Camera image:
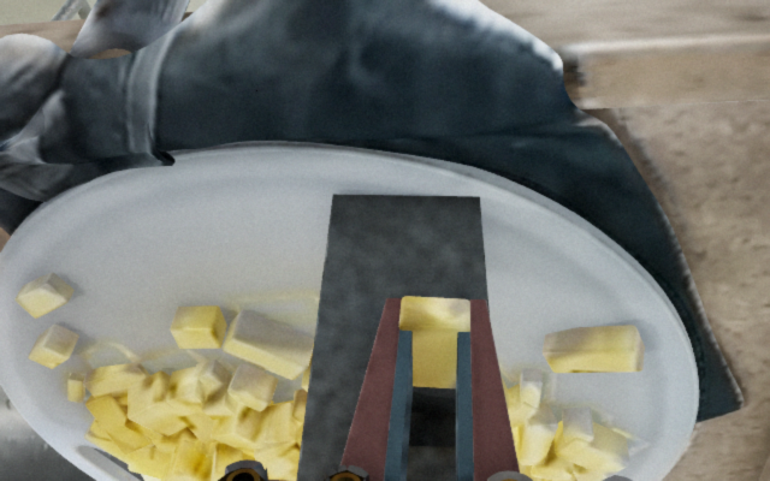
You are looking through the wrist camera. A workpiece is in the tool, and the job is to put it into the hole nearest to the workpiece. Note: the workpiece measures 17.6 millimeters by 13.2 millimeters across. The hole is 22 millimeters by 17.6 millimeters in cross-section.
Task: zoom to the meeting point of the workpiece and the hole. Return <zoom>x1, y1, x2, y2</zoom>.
<zoom>320, 290, 510, 480</zoom>
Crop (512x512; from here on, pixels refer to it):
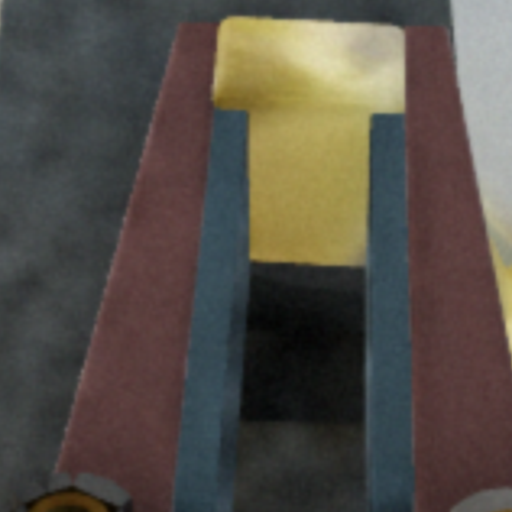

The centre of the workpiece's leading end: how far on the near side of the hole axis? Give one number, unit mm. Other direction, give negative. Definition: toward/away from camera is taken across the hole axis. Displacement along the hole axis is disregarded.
-9.3

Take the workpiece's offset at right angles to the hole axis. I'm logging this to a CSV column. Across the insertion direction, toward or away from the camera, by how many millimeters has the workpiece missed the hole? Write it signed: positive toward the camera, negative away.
-9.3

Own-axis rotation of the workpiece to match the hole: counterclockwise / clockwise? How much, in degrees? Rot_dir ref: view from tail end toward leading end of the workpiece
counterclockwise, 3 degrees

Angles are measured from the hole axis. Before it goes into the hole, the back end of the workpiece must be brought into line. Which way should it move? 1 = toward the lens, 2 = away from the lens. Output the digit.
1

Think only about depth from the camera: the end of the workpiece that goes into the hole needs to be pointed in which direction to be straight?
Away from the camera

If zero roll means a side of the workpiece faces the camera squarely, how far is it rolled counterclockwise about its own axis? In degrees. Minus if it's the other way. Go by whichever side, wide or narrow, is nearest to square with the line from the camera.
0

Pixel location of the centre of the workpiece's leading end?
(302,221)

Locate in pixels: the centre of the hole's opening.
(295,340)

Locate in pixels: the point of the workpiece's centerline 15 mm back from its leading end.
(309,97)

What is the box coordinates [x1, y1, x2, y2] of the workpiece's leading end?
[207, 173, 395, 273]

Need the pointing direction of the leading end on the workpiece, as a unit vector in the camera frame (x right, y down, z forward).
[-0.01, 0.86, 0.51]

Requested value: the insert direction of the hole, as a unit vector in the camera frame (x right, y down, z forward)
[0.01, 0.72, 0.70]

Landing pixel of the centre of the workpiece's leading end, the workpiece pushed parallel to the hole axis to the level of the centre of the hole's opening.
(300,259)
